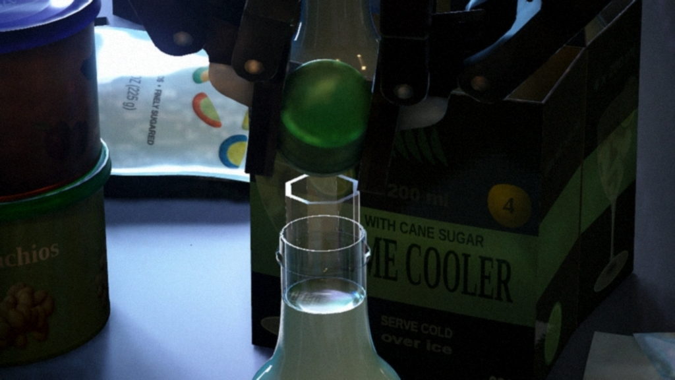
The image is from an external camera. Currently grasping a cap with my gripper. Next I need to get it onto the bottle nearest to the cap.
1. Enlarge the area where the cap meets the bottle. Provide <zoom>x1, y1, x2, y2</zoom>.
<zoom>190, 10, 450, 270</zoom>
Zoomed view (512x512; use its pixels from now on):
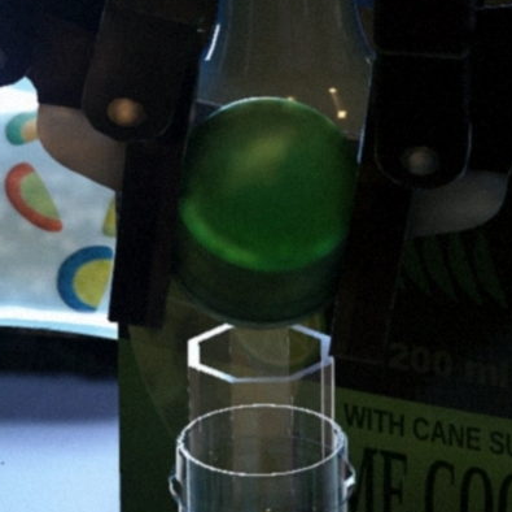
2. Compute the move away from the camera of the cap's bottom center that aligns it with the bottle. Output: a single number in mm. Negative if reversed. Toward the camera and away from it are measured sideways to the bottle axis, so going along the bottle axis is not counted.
0.0
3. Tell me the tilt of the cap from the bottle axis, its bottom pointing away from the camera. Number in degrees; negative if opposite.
42
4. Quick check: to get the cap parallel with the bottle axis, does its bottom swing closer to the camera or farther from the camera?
Closer
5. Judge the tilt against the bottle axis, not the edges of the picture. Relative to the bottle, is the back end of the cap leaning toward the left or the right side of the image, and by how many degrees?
Toward the right side, 4 degrees
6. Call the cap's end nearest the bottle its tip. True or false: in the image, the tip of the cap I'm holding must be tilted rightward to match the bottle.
True
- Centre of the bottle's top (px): [260, 351]
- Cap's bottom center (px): [259, 243]
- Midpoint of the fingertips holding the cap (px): [252, 297]
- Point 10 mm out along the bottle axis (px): [259, 283]
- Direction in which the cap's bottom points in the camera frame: [-0.06, 0.39, 0.92]
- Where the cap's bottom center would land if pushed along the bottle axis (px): [261, 351]
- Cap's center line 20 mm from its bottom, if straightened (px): [257, 102]
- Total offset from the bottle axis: 0.2 mm
